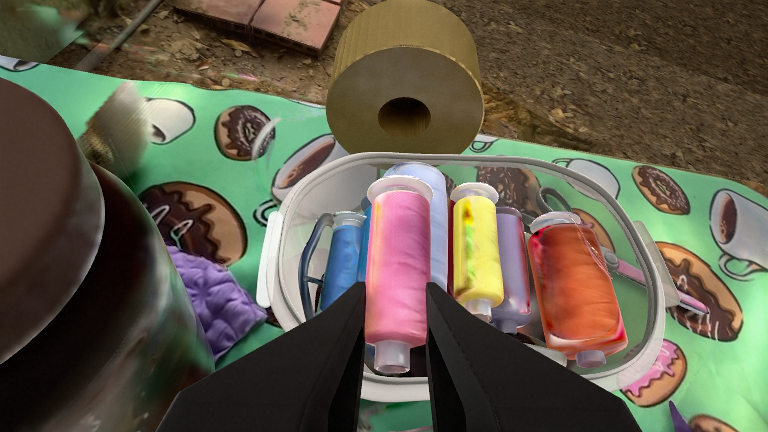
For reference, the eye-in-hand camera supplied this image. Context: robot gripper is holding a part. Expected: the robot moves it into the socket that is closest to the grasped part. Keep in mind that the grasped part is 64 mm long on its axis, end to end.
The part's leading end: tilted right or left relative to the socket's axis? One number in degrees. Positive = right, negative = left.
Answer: 0
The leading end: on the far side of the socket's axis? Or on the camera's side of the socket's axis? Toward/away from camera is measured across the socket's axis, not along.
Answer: camera's side
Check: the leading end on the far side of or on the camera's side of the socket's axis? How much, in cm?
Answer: camera's side, 1.69 cm
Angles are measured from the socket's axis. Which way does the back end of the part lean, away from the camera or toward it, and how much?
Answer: Away from the camera, 5 degrees.
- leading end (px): (400, 193)
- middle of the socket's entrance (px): (404, 118)
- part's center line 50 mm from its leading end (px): (395, 324)
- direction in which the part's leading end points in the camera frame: [0.05, -0.85, 0.53]
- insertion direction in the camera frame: [0.05, -0.79, 0.61]
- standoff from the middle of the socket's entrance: 6.40 cm
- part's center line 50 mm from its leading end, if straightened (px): (396, 318)
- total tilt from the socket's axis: 5°
